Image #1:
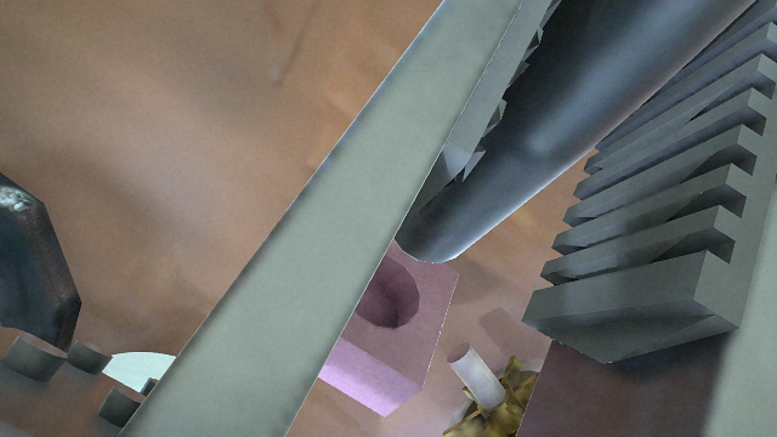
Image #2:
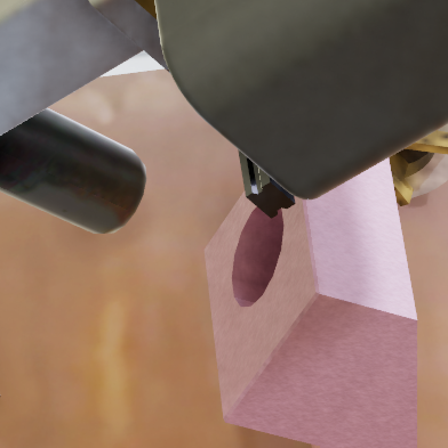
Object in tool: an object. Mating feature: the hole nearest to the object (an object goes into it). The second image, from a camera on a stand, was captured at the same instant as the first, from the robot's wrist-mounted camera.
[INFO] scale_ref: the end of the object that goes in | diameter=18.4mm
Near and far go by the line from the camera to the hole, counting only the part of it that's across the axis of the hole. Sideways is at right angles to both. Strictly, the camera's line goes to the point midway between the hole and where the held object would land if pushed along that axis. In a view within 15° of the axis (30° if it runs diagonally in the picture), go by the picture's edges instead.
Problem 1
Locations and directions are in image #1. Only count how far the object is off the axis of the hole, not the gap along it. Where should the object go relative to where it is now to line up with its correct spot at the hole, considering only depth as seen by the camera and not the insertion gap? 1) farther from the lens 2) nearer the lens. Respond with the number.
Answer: 1

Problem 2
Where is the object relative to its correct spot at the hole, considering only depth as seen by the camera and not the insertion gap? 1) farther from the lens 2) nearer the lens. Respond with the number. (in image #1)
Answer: 2

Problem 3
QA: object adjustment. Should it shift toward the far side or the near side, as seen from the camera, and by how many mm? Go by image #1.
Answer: Far side, 8.8 mm

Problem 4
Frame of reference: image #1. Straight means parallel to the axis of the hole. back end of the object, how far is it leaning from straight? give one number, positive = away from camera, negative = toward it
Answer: -11°

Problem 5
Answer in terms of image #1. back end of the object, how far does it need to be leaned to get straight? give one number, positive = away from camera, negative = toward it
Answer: +11°

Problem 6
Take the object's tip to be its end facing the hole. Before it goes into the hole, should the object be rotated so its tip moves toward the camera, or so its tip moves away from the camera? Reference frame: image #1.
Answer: It should be rotated so its tip moves toward the camera.

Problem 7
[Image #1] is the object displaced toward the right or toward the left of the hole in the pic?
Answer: toward the left

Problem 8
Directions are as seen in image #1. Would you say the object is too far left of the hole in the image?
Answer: Yes
